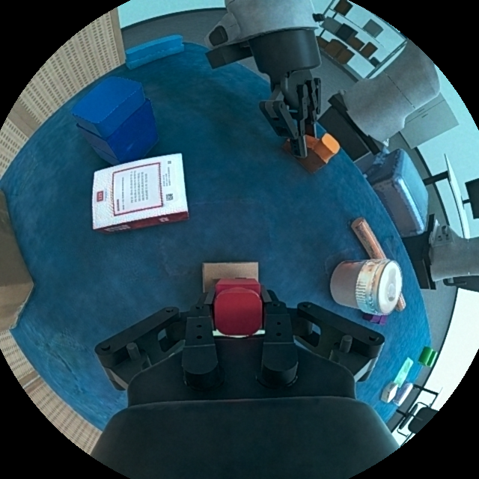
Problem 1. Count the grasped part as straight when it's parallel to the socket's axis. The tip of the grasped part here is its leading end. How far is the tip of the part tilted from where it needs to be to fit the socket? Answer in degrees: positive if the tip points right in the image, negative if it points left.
+12.8°
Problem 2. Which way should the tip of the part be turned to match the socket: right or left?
Left
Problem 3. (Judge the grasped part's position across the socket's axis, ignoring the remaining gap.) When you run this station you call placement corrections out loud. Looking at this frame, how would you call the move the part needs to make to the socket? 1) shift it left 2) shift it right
1
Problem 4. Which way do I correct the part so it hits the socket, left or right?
left
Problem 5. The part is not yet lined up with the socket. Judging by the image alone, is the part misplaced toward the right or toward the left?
Toward the right
